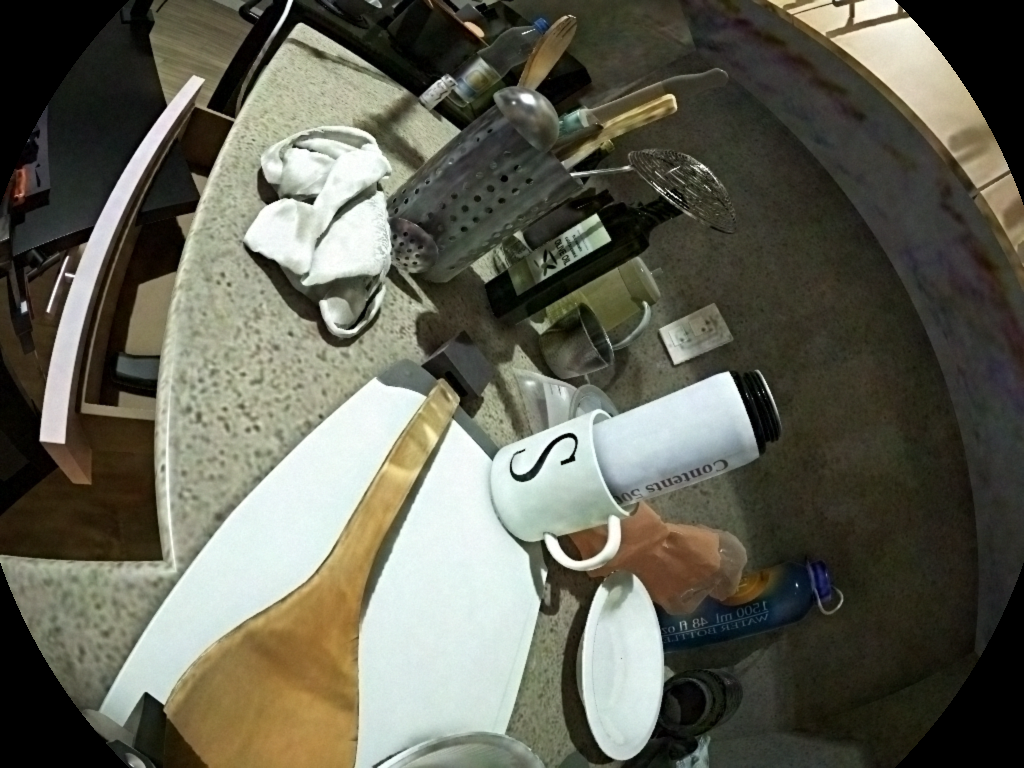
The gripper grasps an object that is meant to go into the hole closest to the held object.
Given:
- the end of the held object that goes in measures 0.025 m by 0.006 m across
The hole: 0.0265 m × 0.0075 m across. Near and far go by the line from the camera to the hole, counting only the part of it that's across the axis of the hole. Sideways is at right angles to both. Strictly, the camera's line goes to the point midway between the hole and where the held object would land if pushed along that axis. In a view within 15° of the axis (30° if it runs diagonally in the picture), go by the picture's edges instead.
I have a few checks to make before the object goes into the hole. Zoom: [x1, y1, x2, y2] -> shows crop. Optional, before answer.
[390, 350, 520, 480]
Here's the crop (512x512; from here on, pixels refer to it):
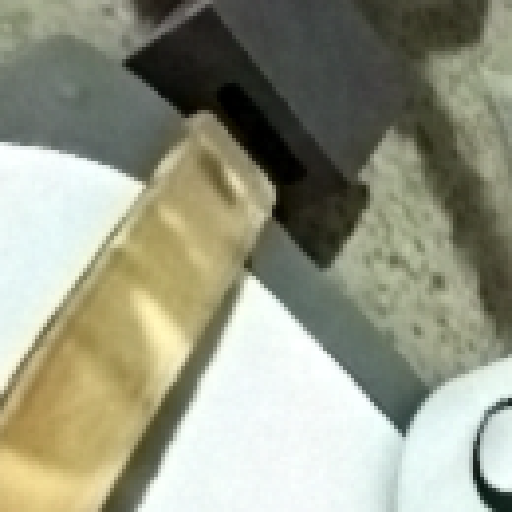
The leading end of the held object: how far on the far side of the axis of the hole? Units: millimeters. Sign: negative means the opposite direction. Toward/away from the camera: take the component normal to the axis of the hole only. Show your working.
Leading end at (234,155), hole at (260,134)
Gap along the axis ≈ 12.8 mm
Pushed straight in, it lands at (257,125)
Its miss has a component of 5.1 px closer to the camera
Scale that way ≈ 3.63 px/mm
Offset = 5.1 / 3.63 = 1.4 mm
So: -1.4
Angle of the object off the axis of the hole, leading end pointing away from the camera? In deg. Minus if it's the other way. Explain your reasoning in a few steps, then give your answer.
Leading end at (234,155)
50 mm back along its center line: (171,260)
If it were straight, that would be at (125,294)
The difference has a component of 48.3 px closer to the camera
At about 3.85 px/mm, that's 48.3 / 3.85 = 12.5 mm
Its rear end leans asin(12.5 / 50) = 14° that way, so its leading end points farther from the camera
So: +14
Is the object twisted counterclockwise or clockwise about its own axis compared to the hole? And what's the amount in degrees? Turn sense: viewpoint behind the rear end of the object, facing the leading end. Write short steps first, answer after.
Across its leading end, its midline runs from (200,114) to (267,195)
Matched to the hole, that would run from (201,113) to (266,196)
So it's rolled about 2° counterclockwise
So: 2 degrees counterclockwise
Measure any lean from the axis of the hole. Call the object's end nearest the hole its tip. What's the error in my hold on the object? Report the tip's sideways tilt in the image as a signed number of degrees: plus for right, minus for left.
-3°
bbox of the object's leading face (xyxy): [193, 109, 274, 199]
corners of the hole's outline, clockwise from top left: (211,93), (235,78), (310,174), (285,187)
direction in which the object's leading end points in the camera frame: [0.07, -0.36, 0.93]
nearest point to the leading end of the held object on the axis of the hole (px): (237,164)
